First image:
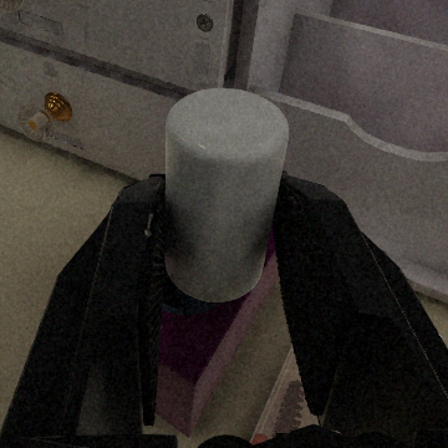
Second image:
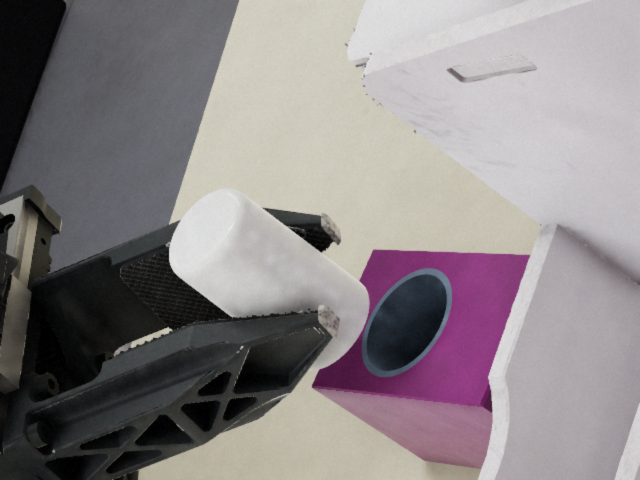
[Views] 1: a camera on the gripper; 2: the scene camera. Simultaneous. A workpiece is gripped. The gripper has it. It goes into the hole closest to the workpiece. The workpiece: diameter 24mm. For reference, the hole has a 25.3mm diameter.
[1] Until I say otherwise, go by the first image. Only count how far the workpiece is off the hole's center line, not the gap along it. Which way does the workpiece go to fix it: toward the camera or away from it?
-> Away from the camera, 7.9 mm.

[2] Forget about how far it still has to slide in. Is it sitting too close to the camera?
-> Yes

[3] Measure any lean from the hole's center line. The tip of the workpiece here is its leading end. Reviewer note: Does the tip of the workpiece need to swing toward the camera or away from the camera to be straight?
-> The tip needs to swing 3° away from the camera.

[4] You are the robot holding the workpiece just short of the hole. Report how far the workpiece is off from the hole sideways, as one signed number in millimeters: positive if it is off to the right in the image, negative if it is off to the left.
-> +6.9 mm
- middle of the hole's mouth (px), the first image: [187, 267]
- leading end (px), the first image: [214, 259]
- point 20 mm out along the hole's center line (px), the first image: [189, 222]
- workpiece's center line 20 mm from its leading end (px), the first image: [219, 201]
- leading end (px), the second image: [330, 325]
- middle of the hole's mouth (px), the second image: [406, 322]
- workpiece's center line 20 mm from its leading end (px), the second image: [271, 281]
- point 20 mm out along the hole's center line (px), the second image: [346, 281]
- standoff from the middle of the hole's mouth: 16.4 mm
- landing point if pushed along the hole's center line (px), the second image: [379, 358]
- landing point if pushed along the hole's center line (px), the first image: [209, 294]
